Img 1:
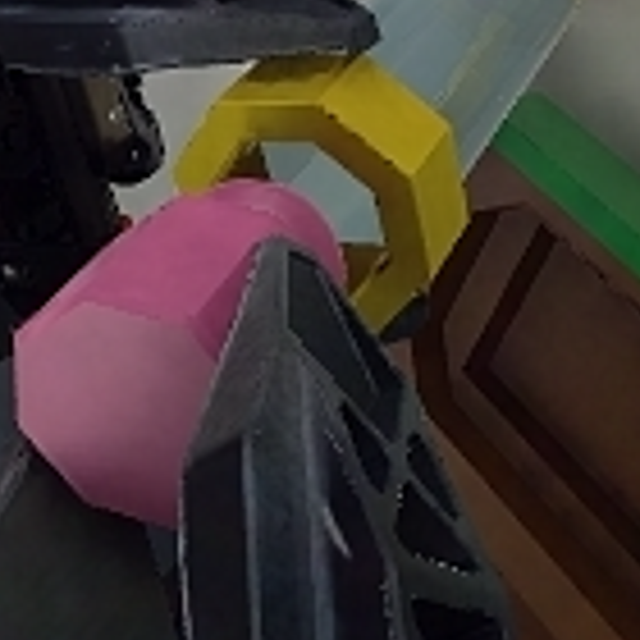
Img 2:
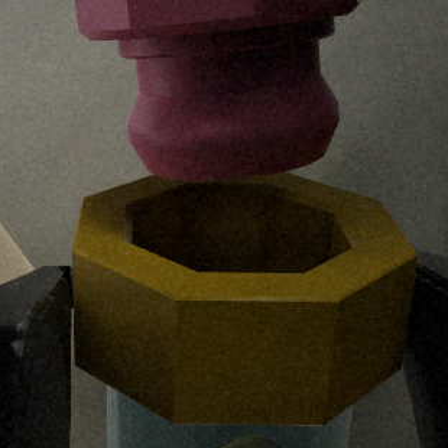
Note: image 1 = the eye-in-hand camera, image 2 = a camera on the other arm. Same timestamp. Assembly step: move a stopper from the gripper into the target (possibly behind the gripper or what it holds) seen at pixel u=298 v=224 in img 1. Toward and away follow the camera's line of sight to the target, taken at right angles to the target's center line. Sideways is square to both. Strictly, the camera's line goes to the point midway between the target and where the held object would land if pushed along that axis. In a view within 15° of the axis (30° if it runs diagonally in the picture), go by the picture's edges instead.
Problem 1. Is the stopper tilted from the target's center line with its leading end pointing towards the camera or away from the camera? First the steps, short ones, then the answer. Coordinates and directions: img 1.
If it were straight, the stopper would be seen about 45° from end-on
It's seen about 35° from end-on
Its tail end leans 45 - 35 = 10° towards the camera, so its leading end points away from the camera
Answer: away
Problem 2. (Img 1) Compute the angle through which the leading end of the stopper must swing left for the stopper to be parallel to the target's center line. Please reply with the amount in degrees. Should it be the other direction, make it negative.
-1
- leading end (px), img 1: [270, 249]
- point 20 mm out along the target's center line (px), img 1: [222, 314]
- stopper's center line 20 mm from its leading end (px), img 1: [206, 329]
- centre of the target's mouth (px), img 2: [238, 222]
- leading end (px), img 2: [234, 161]
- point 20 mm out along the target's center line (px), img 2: [249, 37]
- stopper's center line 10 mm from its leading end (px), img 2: [227, 65]
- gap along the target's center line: 7.1 mm
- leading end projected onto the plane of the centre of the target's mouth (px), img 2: [231, 223]
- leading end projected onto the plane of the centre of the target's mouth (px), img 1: [295, 219]
